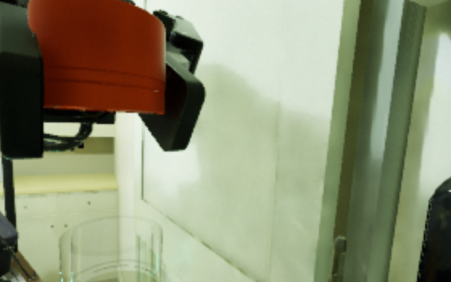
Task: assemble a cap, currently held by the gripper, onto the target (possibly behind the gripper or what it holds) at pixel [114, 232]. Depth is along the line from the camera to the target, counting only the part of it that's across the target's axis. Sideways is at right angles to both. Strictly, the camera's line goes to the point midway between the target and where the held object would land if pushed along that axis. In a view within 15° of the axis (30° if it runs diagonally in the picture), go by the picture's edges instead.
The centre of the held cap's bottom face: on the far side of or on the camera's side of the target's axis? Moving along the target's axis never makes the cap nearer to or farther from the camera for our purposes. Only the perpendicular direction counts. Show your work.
Bottom at (104, 110), target at (114, 232)
Gap along the axis ≈ 32.7 mm
Pushed straight on, it lands at (105, 227)
Its miss has a component of 5.1 px away from the camera
Scale that way ≈ 1.42 px/mm
Offset = 5.1 / 1.42 = 3.6 mm
So: Far side

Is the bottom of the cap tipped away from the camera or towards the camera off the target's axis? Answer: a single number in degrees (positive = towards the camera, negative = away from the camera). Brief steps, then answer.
If it were straight, the cap would be seen about 92° from end-on
It's seen about 91° from end-on
Its upper end leans 92 - 91 = 1° towards the camera, so its bottom points away from the camera
So: -1
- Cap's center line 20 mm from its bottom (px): (103, 31)
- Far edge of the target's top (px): (113, 215)
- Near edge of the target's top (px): (115, 255)
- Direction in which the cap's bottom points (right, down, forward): [-0.05, 0.99, 0.16]
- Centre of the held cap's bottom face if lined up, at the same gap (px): (113, 110)
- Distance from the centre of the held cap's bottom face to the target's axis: 4.2 mm
